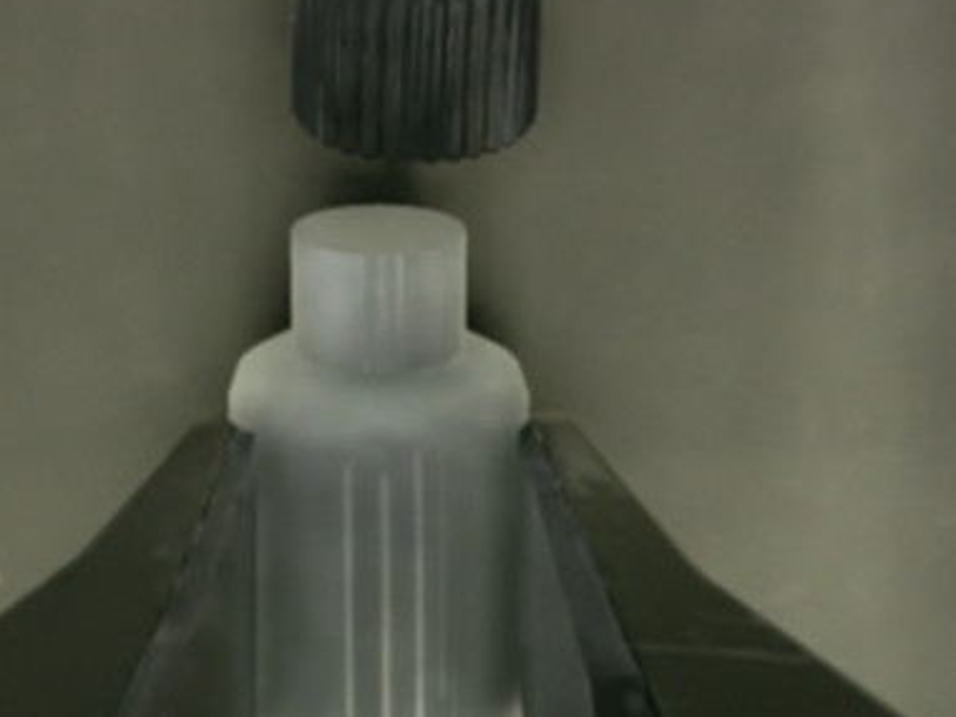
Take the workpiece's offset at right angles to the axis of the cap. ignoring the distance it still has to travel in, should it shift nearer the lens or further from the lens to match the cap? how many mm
nearer the lens, 2.9 mm

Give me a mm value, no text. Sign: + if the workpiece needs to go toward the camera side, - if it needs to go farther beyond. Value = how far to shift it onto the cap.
2.9

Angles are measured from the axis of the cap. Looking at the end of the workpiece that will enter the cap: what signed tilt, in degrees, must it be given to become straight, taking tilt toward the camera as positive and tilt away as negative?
12°

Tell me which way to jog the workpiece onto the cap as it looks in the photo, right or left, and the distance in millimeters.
Right, 2.1 millimeters

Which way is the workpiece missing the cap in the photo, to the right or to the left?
It's missing it to the left.

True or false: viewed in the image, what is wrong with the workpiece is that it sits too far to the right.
False
